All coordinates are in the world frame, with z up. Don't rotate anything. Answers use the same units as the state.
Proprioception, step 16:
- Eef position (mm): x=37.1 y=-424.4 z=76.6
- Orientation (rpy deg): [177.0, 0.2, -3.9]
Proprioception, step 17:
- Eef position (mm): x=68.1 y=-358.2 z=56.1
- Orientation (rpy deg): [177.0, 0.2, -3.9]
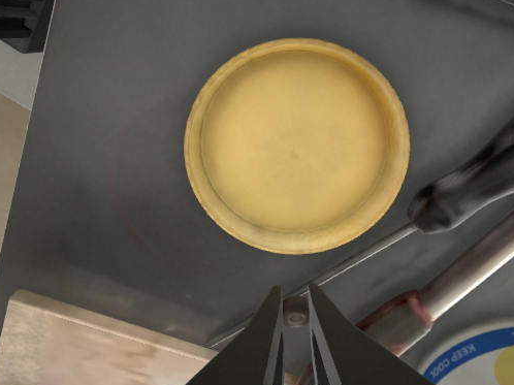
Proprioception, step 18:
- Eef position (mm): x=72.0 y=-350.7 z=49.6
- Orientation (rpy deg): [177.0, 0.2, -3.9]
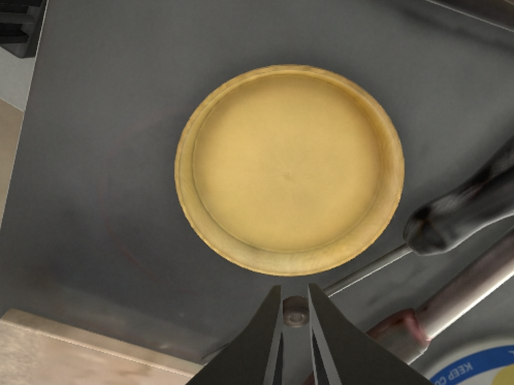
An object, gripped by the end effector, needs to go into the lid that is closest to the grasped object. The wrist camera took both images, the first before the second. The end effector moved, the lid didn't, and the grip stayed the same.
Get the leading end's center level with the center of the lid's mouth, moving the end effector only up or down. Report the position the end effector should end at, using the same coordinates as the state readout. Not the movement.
x=72.0 y=-350.7 z=18.3
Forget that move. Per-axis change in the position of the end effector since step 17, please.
x=3.9 y=7.5 z=-6.5
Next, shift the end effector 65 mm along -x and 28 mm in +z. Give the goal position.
x=7.0 y=-350.7 z=77.6
